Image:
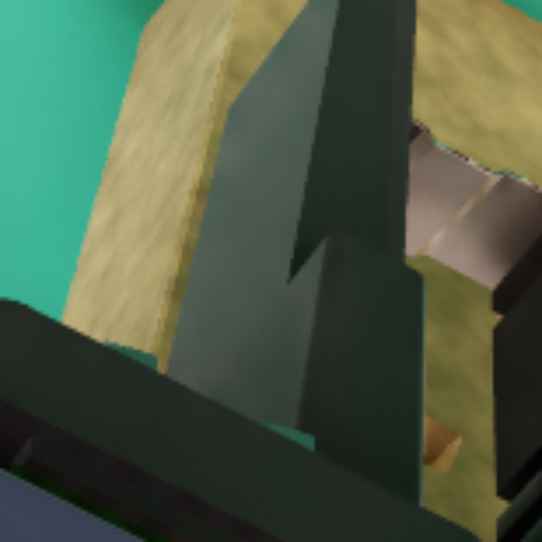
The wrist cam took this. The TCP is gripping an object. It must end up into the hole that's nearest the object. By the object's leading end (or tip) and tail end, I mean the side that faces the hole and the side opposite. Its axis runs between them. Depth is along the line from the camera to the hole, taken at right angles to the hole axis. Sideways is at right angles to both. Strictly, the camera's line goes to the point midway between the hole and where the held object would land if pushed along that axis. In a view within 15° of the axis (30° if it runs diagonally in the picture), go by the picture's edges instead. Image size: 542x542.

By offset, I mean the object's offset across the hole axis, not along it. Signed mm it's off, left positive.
6.3 mm
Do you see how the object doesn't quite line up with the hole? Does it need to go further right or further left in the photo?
It needs to go further right.
